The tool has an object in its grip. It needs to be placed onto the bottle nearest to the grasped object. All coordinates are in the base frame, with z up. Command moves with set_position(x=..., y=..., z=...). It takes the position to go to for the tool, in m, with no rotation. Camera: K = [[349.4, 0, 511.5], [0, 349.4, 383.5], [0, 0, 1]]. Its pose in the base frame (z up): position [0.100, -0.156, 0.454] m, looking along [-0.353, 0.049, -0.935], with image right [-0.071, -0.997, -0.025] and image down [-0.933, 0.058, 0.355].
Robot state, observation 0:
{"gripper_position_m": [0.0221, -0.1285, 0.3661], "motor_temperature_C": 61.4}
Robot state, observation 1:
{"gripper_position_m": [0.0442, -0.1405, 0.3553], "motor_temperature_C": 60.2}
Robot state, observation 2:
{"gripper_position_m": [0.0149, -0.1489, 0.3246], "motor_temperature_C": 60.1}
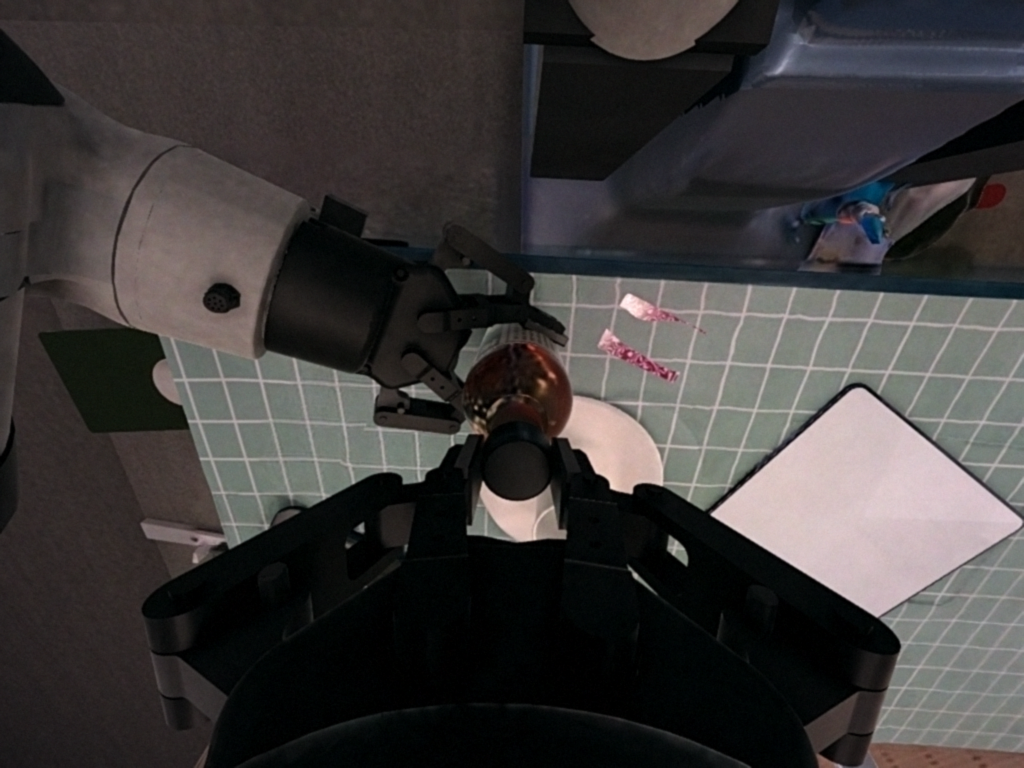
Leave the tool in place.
set_position(x=0.0149, y=-0.1489, z=0.3246)
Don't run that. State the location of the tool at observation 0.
[0.0221, -0.1285, 0.3661]
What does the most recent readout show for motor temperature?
60.1 C
